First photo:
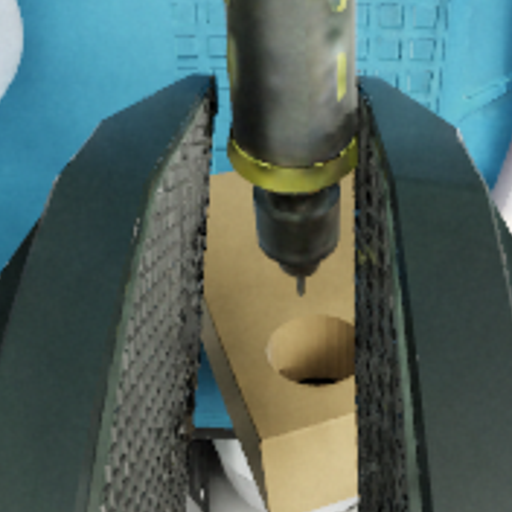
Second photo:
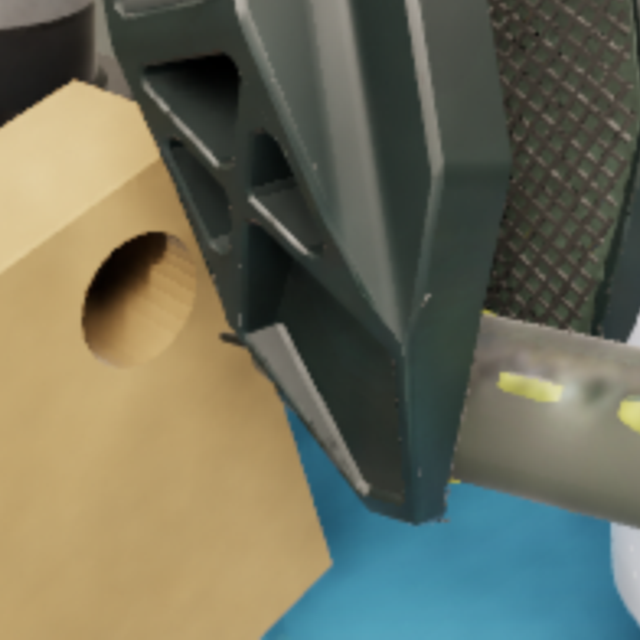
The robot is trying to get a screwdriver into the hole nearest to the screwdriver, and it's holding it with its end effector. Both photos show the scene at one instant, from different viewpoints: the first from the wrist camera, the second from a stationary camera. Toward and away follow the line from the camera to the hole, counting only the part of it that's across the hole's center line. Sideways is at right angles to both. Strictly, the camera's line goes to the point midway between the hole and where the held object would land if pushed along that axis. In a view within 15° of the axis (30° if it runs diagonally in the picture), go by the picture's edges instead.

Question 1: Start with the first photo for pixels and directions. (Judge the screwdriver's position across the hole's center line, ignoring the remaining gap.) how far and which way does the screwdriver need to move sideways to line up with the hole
2 mm right
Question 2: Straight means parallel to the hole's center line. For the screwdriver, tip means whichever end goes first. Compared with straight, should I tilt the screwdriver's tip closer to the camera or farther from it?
Closer to the camera.
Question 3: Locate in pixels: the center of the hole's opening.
(317, 348)
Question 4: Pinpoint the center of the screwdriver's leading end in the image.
(301, 294)
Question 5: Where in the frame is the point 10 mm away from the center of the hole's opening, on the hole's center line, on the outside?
(316, 299)
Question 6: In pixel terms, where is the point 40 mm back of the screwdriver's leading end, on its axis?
(291, 49)
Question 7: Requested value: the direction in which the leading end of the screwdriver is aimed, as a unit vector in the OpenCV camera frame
[-0.01, 0.77, 0.64]
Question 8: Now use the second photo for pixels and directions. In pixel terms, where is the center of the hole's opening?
(141, 300)
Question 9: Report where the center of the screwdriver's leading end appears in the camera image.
(221, 336)
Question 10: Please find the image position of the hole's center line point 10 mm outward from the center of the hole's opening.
(202, 336)
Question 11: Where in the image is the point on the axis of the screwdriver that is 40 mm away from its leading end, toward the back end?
(577, 421)
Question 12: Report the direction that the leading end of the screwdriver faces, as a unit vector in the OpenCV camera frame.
[-0.61, -0.04, 0.79]
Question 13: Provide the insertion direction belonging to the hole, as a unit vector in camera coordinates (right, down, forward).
[-0.62, -0.27, 0.73]
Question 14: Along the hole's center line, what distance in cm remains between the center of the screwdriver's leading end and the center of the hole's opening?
1.0 cm
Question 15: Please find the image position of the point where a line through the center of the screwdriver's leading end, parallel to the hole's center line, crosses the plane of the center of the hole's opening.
(157, 299)
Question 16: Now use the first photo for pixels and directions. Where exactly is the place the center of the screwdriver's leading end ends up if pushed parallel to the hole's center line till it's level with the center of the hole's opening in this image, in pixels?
(303, 346)
